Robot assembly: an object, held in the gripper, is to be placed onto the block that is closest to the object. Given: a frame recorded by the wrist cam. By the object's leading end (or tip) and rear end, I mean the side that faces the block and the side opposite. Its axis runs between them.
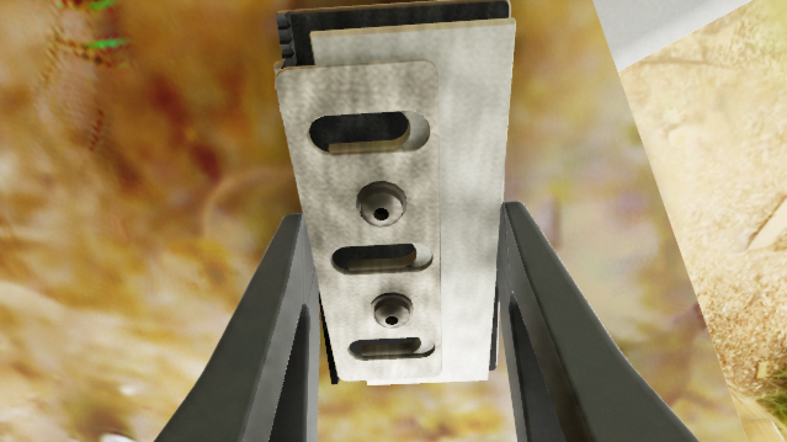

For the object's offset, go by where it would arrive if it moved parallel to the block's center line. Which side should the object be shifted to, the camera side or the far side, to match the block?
The far side, 2.1 mm.
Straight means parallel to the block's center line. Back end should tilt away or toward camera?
toward
